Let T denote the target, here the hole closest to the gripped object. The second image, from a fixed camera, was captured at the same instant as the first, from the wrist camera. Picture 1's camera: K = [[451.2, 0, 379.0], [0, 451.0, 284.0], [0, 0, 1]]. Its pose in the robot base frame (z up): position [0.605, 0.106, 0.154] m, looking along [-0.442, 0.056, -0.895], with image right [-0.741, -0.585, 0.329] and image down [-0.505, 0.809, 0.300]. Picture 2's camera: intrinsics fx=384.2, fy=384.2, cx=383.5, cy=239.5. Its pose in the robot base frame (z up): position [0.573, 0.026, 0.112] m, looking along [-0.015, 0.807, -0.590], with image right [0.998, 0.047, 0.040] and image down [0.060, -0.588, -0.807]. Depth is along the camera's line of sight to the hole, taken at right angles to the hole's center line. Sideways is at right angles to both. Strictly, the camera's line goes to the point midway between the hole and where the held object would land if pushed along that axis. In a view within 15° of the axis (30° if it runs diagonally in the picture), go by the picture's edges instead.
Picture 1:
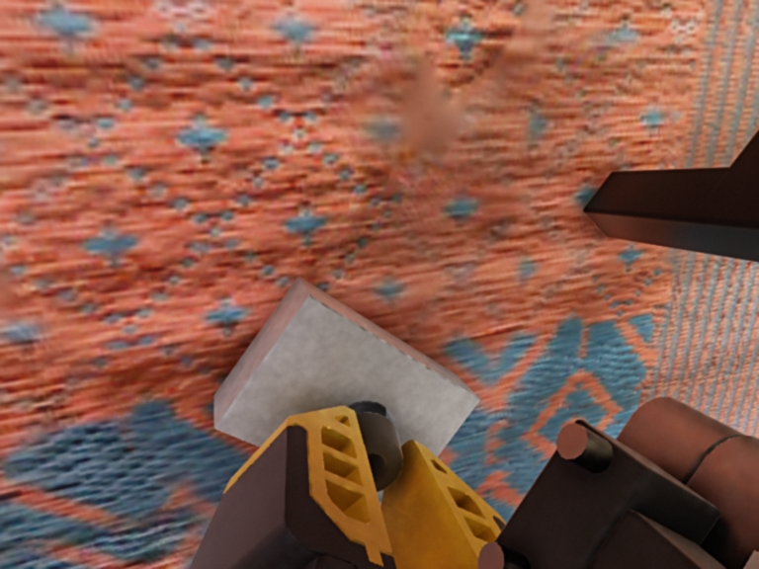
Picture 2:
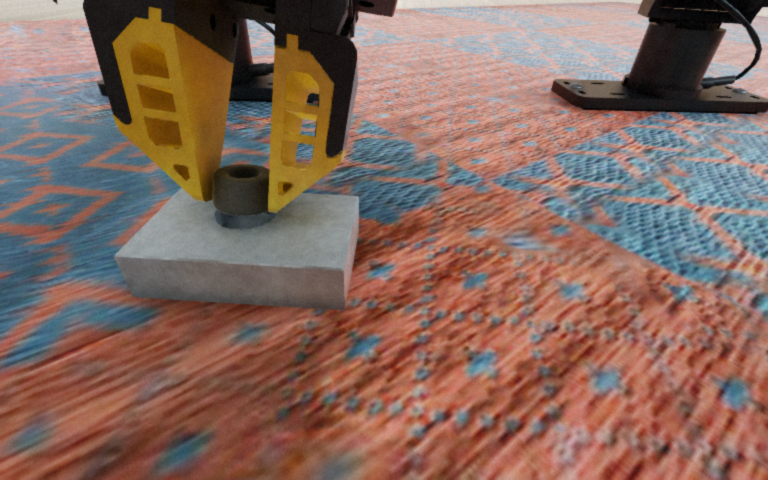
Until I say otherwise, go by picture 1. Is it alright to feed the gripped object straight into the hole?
Not yet. Tilt the gripped object's rear end 8° right, pivoting on its leading end. Then slide it straight in.

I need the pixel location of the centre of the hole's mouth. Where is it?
[359, 433]

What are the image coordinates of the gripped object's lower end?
[362, 440]

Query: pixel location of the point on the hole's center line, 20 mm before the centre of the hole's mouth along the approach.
[378, 470]

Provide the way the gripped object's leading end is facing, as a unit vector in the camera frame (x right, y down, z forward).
[-0.21, -0.38, 0.90]

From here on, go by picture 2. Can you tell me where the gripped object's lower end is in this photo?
[245, 204]

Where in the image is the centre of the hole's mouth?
[246, 211]

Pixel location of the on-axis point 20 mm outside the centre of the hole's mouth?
[238, 169]

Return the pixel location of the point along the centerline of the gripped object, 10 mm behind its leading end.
[244, 181]

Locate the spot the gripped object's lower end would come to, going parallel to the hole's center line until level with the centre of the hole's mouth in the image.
[247, 211]

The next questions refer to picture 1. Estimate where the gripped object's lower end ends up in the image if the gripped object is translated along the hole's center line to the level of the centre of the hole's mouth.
[359, 433]
